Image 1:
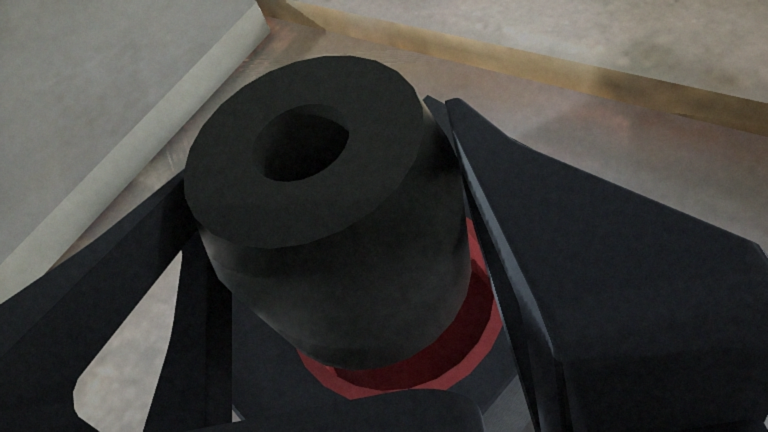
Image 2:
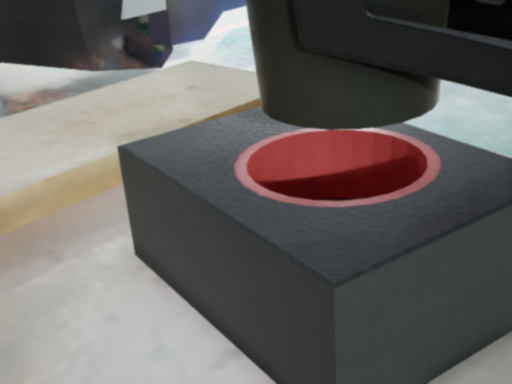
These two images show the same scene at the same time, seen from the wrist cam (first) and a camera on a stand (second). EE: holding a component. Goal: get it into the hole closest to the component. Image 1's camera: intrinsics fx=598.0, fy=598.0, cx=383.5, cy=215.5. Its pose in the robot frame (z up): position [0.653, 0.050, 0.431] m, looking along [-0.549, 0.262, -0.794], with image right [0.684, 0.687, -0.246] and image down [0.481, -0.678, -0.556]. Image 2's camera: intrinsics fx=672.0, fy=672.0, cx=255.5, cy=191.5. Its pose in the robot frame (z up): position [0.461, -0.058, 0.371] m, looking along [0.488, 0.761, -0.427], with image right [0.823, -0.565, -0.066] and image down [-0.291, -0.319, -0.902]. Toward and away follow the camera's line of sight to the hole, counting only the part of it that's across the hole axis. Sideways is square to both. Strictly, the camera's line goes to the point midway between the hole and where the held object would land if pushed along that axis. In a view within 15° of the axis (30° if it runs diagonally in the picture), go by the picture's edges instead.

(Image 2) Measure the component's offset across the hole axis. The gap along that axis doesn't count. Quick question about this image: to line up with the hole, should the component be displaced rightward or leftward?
It should be displaced leftward.
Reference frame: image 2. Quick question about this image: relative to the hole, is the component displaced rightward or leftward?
It's displaced rightward.
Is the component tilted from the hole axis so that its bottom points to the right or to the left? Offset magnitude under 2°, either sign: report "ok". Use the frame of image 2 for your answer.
ok
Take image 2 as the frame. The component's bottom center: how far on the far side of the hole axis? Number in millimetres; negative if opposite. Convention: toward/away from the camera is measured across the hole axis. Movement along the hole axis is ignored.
-1.9
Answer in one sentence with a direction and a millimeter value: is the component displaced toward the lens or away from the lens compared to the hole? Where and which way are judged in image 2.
It is displaced 1.9 mm toward the lens.
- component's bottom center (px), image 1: [369, 271]
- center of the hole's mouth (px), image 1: [394, 293]
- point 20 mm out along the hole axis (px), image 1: [374, 254]
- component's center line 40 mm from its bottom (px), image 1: [311, 163]
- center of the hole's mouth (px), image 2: [335, 161]
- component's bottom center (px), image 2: [348, 99]
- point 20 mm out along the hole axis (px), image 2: [334, 94]
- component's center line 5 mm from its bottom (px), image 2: [347, 81]
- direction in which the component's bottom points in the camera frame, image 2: [0.08, 0.90, 0.42]
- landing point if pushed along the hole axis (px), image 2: [348, 163]
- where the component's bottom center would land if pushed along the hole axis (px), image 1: [388, 307]
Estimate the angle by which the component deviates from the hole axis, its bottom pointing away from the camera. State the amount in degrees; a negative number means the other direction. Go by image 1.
-1
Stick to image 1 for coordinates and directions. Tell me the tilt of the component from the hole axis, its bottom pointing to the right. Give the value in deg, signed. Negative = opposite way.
-1
